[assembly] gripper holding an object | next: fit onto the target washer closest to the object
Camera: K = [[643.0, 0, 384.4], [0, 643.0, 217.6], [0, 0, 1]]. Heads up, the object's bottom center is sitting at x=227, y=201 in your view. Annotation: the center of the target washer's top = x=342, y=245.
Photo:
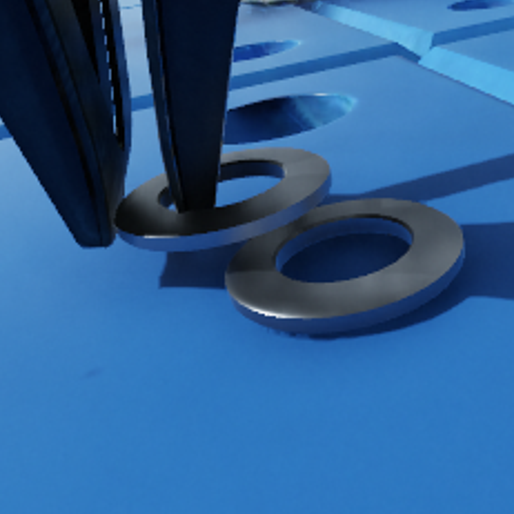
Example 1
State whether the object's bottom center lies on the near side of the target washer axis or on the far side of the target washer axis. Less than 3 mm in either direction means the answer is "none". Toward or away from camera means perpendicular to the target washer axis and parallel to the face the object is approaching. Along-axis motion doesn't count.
far side
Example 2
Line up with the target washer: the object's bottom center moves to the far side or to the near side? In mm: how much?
14.9 mm to the near side
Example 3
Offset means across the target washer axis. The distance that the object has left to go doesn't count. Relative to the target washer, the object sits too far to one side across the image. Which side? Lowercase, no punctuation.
left
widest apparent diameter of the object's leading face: 220 px
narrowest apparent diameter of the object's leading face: 75 px
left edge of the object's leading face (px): x=118, y=226
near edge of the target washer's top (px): x=368, y=304
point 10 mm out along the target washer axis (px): x=328, y=171
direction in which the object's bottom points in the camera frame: [0.15, 0.90, 0.41]
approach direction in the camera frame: [0.15, 0.90, 0.41]
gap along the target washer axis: 3.6 mm
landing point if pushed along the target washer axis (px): x=234, y=224
